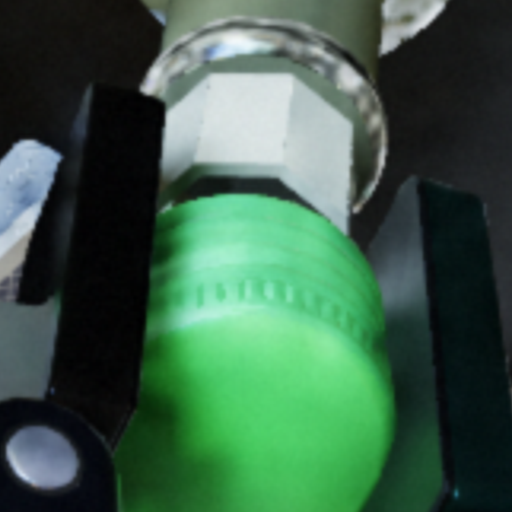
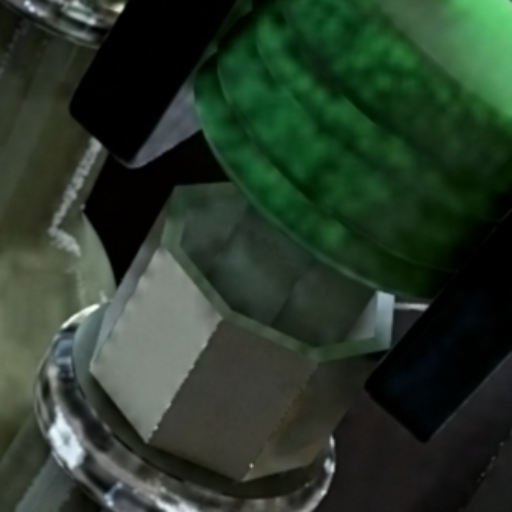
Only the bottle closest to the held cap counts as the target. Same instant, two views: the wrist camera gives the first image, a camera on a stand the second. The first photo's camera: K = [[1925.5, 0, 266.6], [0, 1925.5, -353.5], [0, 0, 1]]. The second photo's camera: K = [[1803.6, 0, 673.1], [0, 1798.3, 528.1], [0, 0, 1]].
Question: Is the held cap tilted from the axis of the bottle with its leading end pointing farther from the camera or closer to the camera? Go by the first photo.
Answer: farther

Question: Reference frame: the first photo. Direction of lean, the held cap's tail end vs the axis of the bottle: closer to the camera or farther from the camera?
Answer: closer

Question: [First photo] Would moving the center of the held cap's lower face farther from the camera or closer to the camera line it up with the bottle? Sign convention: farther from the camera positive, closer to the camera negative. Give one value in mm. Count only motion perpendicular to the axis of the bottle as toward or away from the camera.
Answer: 0.1

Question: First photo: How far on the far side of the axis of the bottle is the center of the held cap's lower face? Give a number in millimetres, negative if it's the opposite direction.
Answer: -0.1

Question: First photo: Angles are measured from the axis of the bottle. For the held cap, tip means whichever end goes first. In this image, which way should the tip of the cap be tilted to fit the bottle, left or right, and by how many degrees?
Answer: Right, 6.9 degrees

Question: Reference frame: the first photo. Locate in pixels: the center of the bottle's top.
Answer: (242, 250)

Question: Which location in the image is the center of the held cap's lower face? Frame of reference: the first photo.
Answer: (233, 311)

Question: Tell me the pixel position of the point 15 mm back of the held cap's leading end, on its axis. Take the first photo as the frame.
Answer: (240, 428)

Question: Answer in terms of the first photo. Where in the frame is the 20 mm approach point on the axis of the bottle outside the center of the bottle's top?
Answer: (221, 410)

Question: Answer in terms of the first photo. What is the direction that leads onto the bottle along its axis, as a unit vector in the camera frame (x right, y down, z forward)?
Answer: [0.08, -0.37, 0.93]

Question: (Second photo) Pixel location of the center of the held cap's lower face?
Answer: (330, 188)

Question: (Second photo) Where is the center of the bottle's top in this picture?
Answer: (282, 267)

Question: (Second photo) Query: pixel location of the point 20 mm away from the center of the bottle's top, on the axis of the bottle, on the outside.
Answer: (403, 71)

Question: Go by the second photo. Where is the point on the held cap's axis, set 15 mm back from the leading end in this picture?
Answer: (448, 43)

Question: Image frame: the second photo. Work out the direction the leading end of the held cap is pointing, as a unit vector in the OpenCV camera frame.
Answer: [-0.65, 0.63, 0.42]

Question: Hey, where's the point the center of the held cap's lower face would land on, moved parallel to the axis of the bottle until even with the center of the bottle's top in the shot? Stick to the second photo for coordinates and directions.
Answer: (282, 266)

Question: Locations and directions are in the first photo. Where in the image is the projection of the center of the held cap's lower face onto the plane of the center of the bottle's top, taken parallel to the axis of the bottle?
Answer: (242, 249)

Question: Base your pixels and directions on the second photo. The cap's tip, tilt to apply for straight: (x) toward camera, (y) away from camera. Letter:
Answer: y

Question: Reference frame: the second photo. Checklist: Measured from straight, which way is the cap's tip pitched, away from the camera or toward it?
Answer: The tip is pitched 5.5° toward the camera.
